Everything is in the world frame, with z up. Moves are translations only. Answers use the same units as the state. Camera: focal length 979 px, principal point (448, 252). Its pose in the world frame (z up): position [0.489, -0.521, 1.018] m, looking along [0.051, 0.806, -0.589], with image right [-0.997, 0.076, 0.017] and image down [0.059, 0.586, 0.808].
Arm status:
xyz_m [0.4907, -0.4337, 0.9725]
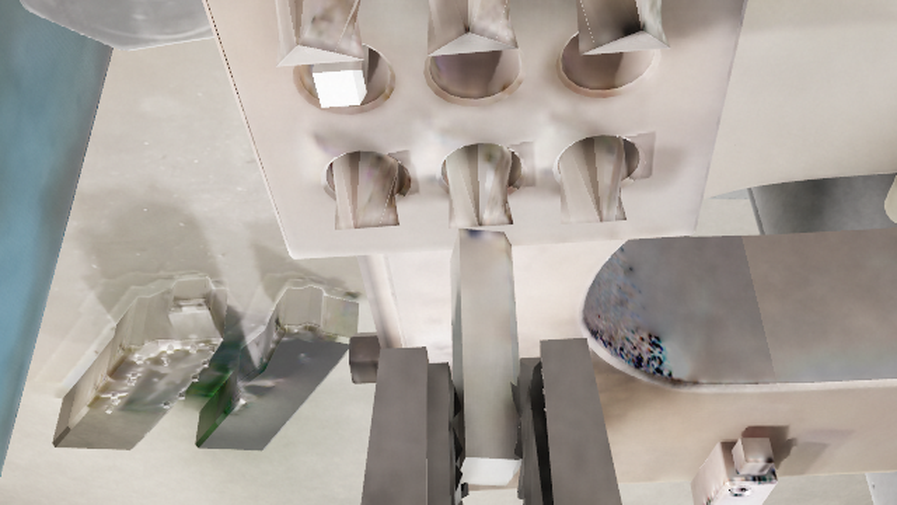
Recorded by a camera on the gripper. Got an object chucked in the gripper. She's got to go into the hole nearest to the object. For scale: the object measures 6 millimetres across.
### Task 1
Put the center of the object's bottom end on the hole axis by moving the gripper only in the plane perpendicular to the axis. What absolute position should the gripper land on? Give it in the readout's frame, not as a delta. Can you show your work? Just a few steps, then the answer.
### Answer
Now at [0.4907, -0.4337, 0.9725]
Move by [-0.0003, 0.0001, 0.0000]
x: 0.4907 - 0.0003 = 0.4904
y: -0.4337 + 0.0001 = -0.4336
z: 0.9725 + 0.0000 = 0.9725
So: [0.4904, -0.4336, 0.9725]
